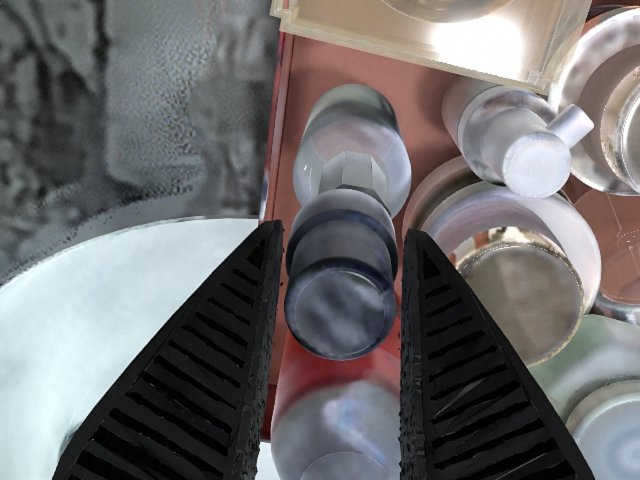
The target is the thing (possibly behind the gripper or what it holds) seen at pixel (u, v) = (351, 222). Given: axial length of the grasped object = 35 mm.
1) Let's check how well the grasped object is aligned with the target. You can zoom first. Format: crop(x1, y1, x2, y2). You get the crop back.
crop(280, 140, 470, 330)
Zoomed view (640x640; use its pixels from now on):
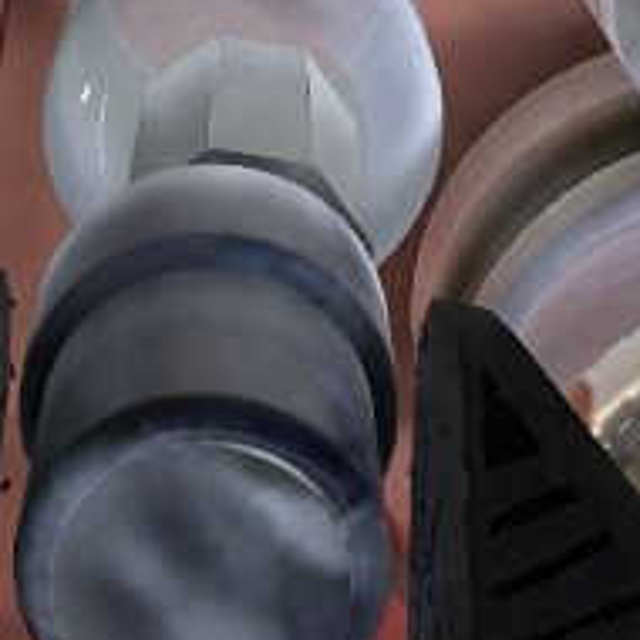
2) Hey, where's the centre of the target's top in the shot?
(240, 277)
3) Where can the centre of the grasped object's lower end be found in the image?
(211, 333)
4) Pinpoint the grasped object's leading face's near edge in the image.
(216, 163)
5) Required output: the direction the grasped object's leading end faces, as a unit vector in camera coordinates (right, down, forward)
[0.04, -0.34, 0.94]
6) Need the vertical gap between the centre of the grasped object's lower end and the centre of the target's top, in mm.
3
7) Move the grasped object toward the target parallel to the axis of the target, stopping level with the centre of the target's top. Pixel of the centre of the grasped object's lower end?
(211, 319)
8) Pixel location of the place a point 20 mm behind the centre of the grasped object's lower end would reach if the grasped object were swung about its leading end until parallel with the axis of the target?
(205, 458)
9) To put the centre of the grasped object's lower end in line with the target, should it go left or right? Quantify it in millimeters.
2 mm right
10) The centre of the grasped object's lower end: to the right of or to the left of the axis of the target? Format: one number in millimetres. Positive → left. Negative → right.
2
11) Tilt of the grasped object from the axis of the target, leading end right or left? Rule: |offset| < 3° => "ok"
ok
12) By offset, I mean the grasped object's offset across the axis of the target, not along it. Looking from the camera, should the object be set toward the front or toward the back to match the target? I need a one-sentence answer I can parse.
It should be set toward the front.
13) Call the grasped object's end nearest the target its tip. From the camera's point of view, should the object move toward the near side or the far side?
Toward the near side.
